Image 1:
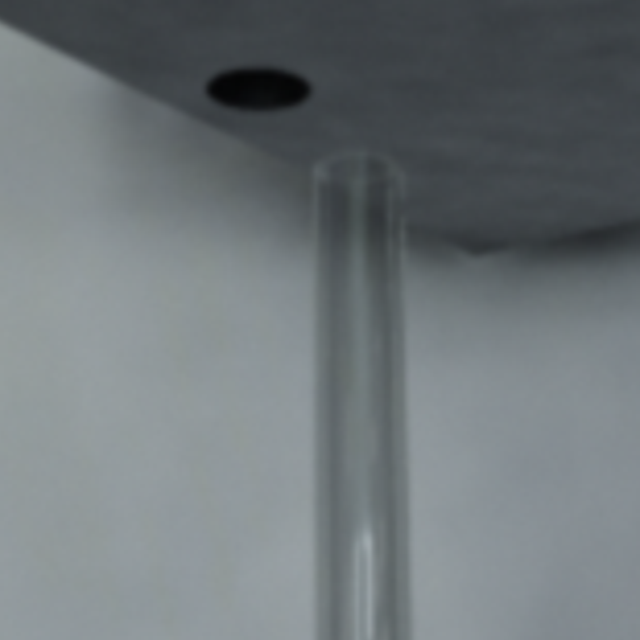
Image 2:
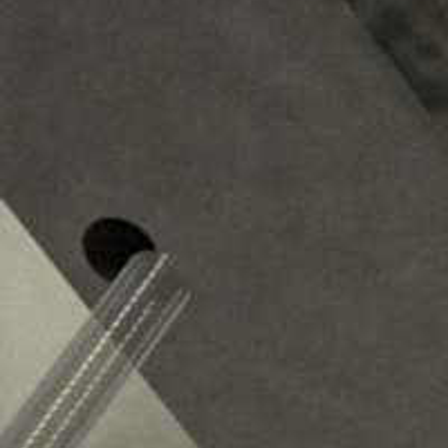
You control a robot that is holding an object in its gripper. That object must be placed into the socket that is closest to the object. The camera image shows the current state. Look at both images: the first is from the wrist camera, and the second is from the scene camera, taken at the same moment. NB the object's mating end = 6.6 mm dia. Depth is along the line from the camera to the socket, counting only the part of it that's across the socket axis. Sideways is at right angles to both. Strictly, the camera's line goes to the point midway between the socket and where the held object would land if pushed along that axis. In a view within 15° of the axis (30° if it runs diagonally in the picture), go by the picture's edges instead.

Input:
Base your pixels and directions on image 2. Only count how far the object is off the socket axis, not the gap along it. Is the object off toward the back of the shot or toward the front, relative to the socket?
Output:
Toward the front
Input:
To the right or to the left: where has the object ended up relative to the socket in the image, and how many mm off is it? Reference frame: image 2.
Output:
To the right, 4.5 mm
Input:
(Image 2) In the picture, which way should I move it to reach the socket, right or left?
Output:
left
